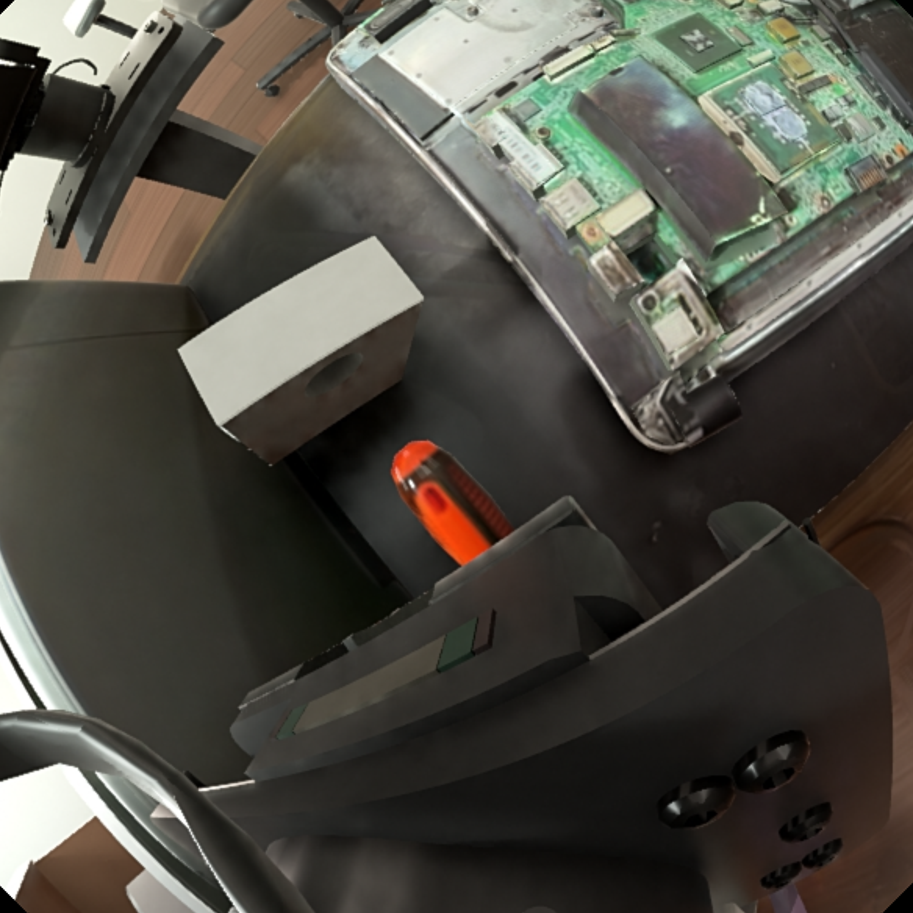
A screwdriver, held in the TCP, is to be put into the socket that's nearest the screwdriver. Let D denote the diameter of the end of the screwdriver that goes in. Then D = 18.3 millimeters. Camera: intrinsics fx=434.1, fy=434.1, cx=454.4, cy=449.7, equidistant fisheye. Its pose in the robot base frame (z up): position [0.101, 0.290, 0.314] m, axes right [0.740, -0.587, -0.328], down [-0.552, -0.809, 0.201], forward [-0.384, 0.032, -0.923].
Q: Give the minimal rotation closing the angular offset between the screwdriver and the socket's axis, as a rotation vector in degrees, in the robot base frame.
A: [-8, 0, -2]
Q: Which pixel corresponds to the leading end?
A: (402, 448)
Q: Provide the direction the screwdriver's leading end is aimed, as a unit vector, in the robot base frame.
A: [-0.03, 0.99, 0.14]
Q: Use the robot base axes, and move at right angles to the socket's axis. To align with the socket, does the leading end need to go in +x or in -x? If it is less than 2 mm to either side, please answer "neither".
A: -x
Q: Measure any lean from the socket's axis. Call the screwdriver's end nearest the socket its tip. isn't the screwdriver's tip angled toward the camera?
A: yes
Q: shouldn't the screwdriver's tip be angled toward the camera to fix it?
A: no
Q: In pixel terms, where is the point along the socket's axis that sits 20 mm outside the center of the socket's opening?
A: (372, 431)
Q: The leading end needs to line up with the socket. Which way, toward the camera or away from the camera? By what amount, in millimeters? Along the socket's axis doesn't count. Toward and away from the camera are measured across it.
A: 4.3 mm away
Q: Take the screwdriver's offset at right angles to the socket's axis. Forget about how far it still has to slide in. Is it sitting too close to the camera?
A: Yes
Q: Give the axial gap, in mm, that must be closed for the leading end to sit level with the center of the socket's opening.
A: 29.5 mm
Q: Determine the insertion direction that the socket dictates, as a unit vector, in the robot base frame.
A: [0.00, 1.00, 0.00]
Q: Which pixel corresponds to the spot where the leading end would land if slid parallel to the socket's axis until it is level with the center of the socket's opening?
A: (342, 363)
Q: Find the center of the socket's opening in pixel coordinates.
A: (334, 375)
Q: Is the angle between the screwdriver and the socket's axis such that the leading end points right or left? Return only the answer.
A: left
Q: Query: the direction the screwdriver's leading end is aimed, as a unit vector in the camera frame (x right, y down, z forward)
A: [-0.65, -0.76, -0.09]
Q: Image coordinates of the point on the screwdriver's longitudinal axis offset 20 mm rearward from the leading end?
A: (451, 504)
